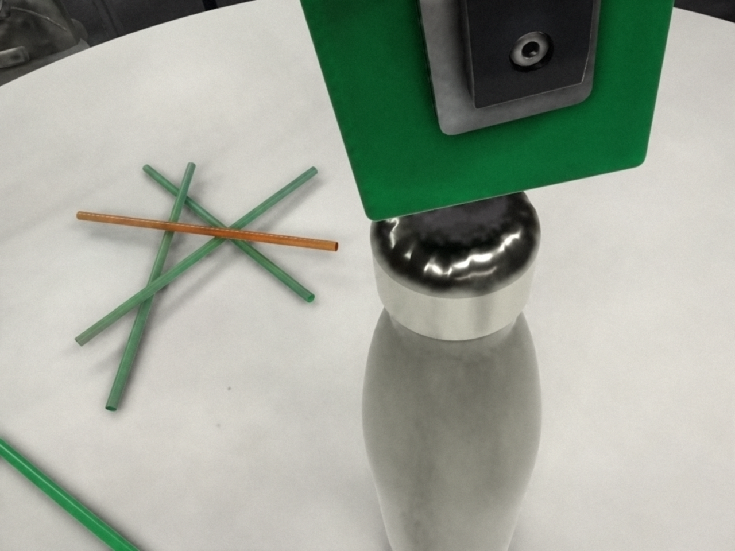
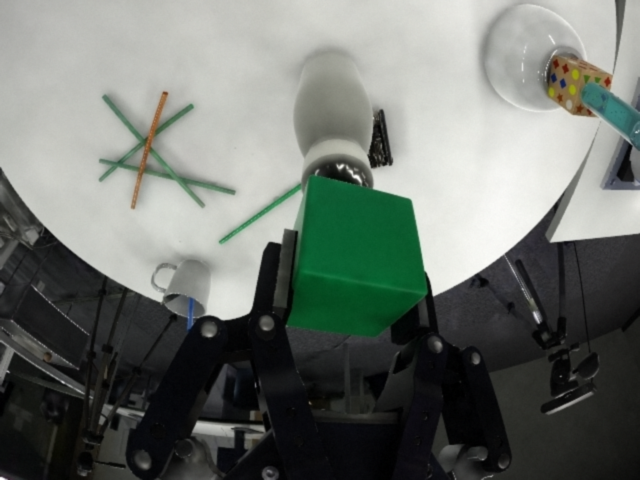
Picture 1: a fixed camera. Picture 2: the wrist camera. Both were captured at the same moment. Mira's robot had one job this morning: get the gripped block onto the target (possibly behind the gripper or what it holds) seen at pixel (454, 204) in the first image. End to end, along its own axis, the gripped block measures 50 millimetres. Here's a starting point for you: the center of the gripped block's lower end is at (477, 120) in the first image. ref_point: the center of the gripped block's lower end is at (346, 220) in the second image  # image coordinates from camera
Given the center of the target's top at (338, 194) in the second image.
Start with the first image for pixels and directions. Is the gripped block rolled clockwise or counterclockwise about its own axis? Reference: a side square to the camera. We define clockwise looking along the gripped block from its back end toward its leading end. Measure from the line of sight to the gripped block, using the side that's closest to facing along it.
Counterclockwise

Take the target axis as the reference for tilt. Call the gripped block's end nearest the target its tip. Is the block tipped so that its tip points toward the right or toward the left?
Its tip points toward the right.

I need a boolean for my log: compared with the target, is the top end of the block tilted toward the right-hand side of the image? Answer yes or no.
no

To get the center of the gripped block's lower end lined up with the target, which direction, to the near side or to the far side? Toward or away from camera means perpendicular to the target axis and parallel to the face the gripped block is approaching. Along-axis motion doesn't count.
Far side

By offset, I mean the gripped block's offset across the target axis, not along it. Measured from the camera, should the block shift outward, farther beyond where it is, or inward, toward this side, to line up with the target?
Outward
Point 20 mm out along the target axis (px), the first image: (456, 136)
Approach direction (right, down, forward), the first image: [0.10, 0.64, 0.76]
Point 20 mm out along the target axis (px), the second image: (339, 218)
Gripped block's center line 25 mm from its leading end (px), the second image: (346, 262)
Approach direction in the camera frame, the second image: [0.01, -0.72, 0.70]
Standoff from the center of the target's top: 25.1 mm
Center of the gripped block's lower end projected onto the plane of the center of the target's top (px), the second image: (344, 190)
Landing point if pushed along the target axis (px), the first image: (472, 208)
